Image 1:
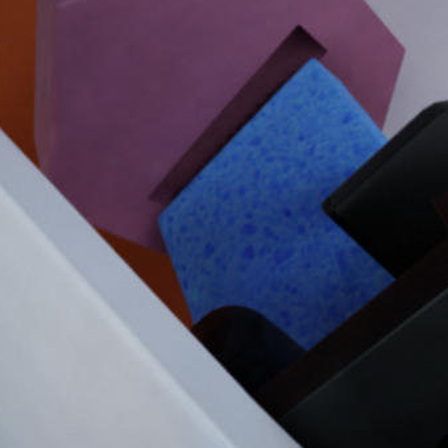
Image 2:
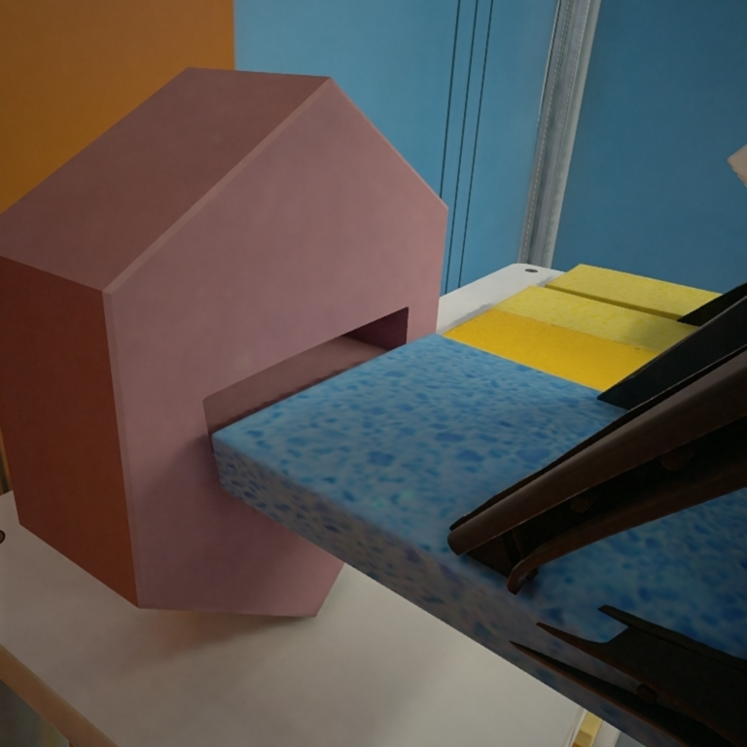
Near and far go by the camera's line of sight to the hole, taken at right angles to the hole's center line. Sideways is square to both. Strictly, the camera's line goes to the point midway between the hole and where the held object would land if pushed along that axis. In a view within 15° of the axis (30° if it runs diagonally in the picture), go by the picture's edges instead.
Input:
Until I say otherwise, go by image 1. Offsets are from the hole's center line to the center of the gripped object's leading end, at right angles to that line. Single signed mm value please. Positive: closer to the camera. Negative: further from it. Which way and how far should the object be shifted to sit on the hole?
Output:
5
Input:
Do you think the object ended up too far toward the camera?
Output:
No
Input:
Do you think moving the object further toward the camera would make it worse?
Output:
No
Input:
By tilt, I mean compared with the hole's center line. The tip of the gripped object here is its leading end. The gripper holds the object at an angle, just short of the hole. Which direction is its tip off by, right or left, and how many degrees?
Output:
Right, 3 degrees
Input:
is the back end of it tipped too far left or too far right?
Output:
left
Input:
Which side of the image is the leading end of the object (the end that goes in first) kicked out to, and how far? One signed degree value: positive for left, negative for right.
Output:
-3°
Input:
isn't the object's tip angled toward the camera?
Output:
yes
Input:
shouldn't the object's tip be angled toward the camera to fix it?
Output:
no
